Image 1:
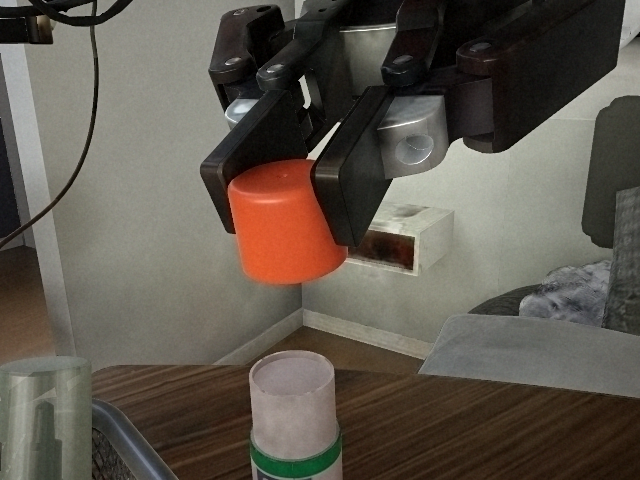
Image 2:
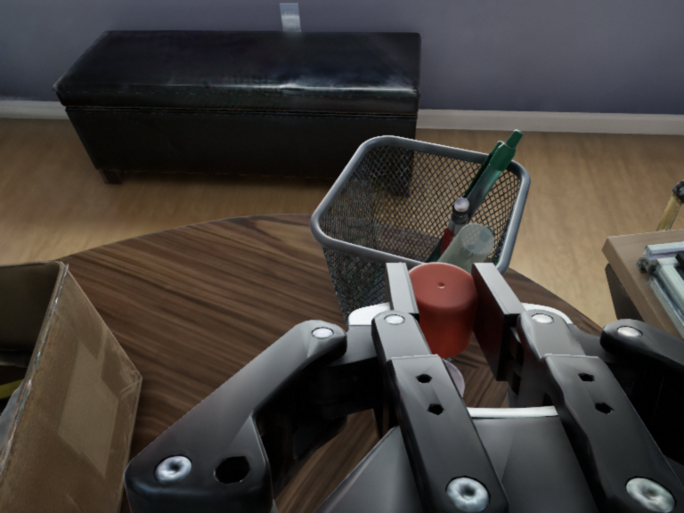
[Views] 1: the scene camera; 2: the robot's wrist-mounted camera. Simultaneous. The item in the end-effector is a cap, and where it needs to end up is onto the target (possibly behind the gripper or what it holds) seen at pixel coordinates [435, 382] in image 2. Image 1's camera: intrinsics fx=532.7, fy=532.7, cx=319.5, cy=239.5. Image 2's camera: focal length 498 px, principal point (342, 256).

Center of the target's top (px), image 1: (291, 371)
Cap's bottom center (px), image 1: (295, 257)
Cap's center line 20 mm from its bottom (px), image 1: (283, 181)
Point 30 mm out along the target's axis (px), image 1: (285, 269)
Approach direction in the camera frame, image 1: [0.03, 0.95, 0.31]
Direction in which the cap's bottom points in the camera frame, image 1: [0.13, 0.90, 0.43]
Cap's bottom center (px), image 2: (433, 330)
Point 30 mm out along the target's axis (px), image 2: (444, 340)
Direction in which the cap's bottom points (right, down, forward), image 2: [0.00, 0.78, 0.62]
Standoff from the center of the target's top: 34 mm
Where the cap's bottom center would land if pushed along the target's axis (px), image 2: (424, 378)
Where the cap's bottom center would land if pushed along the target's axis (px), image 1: (301, 378)
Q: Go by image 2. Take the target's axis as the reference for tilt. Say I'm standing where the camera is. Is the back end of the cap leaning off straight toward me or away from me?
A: Away
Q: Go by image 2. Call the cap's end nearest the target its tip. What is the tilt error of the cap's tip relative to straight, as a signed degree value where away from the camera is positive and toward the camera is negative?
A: -9°
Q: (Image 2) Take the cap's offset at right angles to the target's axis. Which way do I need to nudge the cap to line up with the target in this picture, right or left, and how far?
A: Right, 4 mm
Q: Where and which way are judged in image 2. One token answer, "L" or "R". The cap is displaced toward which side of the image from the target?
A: L
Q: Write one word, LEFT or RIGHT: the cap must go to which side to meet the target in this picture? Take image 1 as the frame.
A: LEFT
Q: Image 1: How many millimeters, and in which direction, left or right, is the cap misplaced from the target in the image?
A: 3 mm, right
